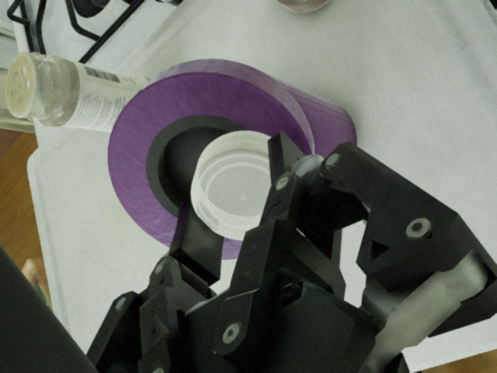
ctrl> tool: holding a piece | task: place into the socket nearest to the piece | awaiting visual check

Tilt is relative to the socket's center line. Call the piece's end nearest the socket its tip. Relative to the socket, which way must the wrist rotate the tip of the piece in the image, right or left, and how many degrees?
Right, 4 degrees

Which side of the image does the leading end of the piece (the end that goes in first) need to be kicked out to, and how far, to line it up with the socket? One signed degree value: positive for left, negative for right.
-4°

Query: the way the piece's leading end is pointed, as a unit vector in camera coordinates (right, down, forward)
[0.05, -0.50, 0.86]

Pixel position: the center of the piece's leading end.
(246, 176)

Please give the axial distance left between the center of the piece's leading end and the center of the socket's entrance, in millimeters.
5.5 mm

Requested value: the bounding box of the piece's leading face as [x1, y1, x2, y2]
[196, 130, 296, 218]

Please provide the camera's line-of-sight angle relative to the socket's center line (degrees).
30 deg

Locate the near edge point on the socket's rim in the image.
(223, 130)

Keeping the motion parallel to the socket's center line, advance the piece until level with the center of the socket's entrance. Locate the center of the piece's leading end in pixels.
(247, 171)

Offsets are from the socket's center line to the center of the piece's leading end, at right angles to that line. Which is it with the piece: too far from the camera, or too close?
Too close to the camera, 8.9 mm.

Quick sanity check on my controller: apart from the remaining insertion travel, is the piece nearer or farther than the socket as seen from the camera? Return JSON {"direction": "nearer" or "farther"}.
{"direction": "nearer"}

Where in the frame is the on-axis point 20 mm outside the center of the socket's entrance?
(199, 198)

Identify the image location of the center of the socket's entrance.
(208, 175)

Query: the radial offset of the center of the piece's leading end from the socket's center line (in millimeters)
18.1 mm
